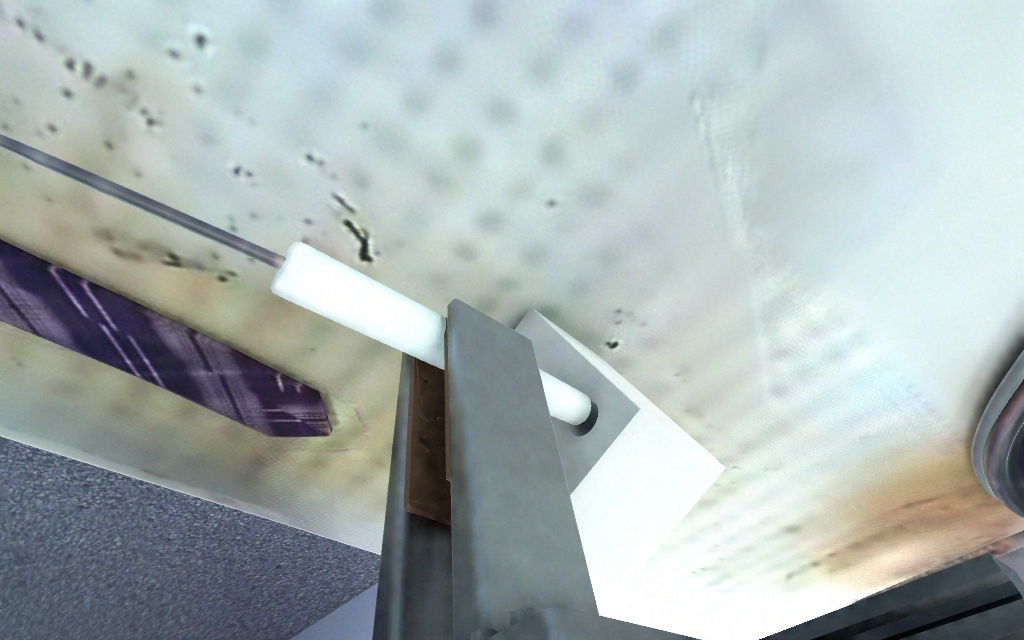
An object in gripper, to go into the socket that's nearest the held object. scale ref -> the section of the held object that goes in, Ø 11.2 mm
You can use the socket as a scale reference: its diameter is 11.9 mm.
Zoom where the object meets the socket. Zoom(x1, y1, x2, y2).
zoom(520, 370, 620, 470)
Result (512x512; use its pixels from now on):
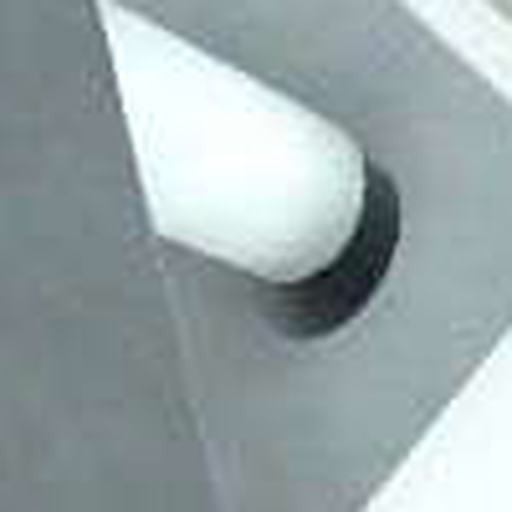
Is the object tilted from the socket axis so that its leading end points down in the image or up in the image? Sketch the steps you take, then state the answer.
Leading end at (315,208)
10 mm back along its center line: (197,152)
If it were straight, that would be at (204,138)
The difference has a component of 15.6 px down in the image
At about 17.07 px/mm, that's 15.6 / 17.07 = 0.9 mm
Its tail end leans asin(0.9 / 10) = 5° that way, so its leading end points up in the image
Answer: up
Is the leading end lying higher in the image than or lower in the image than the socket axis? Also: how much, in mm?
higher, 1.7 mm
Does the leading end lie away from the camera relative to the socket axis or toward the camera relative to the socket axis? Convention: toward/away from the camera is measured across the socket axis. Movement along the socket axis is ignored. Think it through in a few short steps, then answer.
Leading end at (315,208), socket at (323,247)
Gap along the axis ≈ 0.3 mm
Pushed straight in, it lands at (319,210)
Its miss has a component of 22.4 px away from the camera
Scale that way ≈ 11.04 px/mm
Offset = 22.4 / 11.04 = 2.0 mm
Answer: away
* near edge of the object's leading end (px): (363,238)
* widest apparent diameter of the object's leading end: 165 px
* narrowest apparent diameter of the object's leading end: 108 px
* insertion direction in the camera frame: [0.72, 0.50, 0.49]
